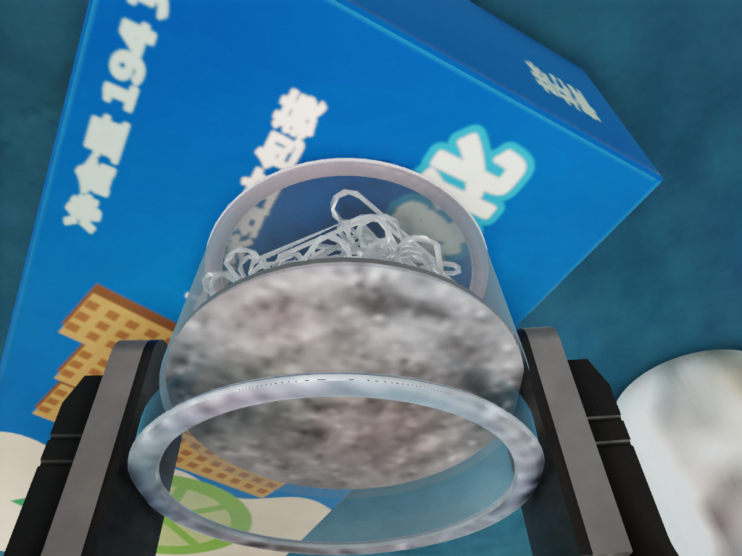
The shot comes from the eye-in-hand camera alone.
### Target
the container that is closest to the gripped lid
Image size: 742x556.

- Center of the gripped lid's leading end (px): (339, 451)
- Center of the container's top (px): (346, 397)
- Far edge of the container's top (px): (344, 491)
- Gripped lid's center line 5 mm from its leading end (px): (339, 482)
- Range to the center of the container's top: 9.9 cm
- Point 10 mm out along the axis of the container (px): (346, 451)
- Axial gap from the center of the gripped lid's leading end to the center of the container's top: 7.3 mm
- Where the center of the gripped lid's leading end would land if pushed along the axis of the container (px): (340, 412)
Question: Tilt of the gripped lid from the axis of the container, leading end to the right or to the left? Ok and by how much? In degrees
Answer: 0 deg
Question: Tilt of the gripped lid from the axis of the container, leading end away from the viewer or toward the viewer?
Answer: Toward
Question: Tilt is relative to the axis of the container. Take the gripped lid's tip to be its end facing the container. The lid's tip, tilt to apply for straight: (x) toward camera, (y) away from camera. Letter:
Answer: y
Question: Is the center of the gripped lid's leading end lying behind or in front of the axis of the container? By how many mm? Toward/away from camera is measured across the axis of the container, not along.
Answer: Behind, 4.0 mm
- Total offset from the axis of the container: 4.1 mm
